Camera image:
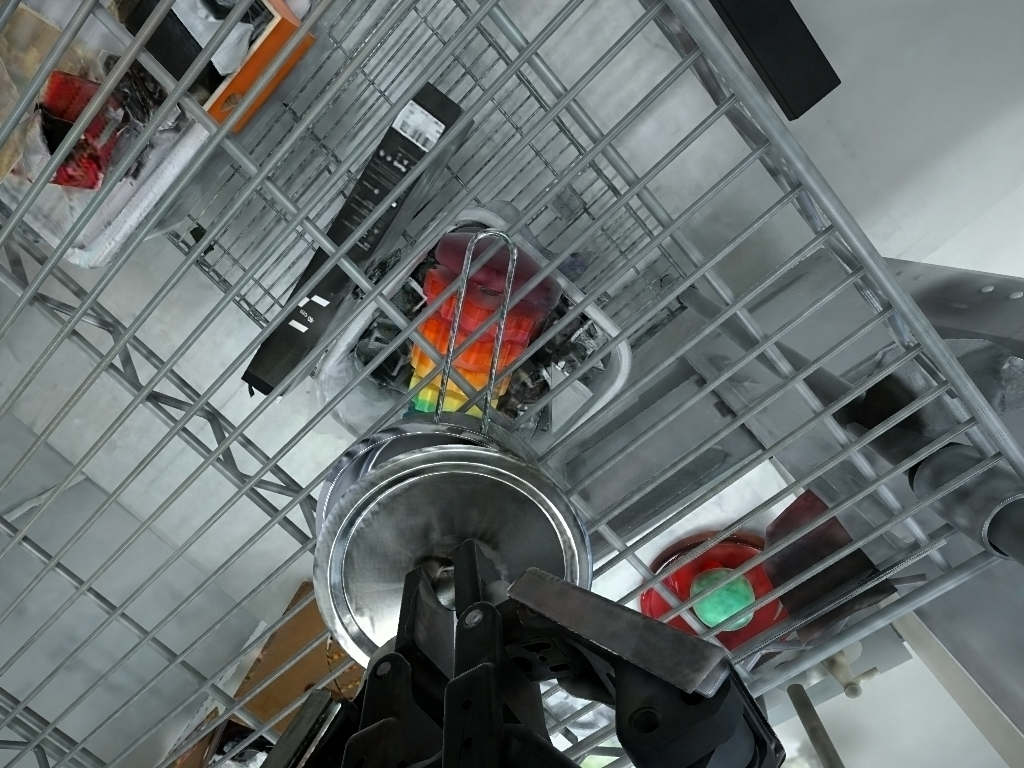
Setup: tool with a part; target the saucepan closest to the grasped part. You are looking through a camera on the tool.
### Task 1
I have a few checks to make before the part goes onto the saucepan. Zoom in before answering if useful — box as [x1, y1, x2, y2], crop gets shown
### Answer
[300, 260, 780, 740]
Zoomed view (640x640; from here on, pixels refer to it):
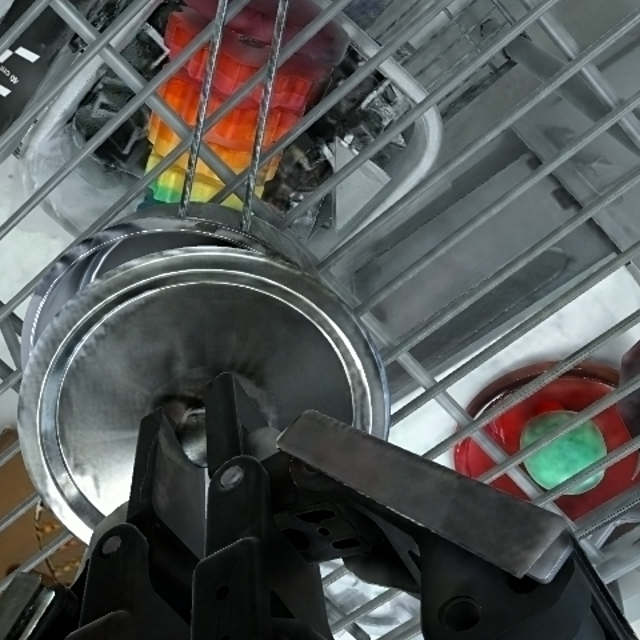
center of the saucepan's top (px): [182, 373]
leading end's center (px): [207, 420]
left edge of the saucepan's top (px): [20, 325]
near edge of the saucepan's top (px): [225, 226]
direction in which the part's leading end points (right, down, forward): [-0.06, -0.21, 0.97]
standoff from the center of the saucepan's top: 19.0 mm
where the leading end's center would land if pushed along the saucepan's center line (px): [218, 378]

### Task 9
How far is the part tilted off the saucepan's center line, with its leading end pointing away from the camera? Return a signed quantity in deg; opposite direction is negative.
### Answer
8

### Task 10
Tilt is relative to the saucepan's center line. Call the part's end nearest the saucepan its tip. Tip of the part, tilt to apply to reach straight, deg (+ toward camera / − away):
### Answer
8°

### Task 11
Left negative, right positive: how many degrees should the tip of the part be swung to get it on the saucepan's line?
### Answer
6°
